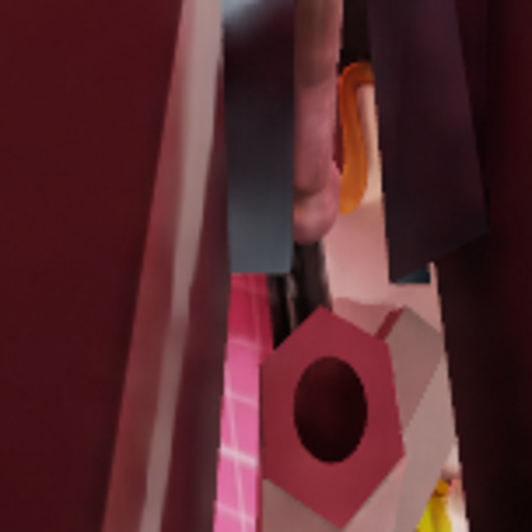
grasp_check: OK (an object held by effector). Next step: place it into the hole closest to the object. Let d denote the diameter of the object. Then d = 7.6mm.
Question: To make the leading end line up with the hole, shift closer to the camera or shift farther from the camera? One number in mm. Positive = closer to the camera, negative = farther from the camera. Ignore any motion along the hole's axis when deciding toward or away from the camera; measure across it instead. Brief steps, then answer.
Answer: Leading end at (304, 205), hole at (330, 407)
Gap along the axis ≈ 28.9 mm
Pushed straight in, it lands at (296, 346)
Its miss has a component of 55.8 px farther from the camera
Scale that way ≈ 11.86 px/mm
Offset = 55.8 / 11.86 = 4.7 mm
So: +4.7

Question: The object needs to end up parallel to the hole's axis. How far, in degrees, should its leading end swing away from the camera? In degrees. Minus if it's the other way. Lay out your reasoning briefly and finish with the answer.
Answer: Leading end at (304, 205)
20 mm back along its center line: (309, 69)
If it were straight, that would be at (310, 84)
The difference has a component of 15.7 px farther from the camera
At about 10.63 px/mm, that's 15.7 / 10.63 = 1.5 mm
Its back end leans asin(1.5 / 20) = 4° that way, so its leading end points closer to the camera
So: +4

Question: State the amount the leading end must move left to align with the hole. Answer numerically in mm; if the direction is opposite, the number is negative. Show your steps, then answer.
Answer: Leading end at (304, 205), hole at (330, 407)
Gap along the axis ≈ 28.9 mm
Pushed straight in, it lands at (296, 346)
Its miss has a component of 38.5 px left
Scale that way ≈ 8.5 px/mm
Offset = 38.5 / 8.5 = 4.5 mm
So: -4.5
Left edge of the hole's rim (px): (293, 402)
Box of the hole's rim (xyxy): [293, 356, 367, 463]
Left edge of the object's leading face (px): (269, 201)
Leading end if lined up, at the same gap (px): (343, 267)
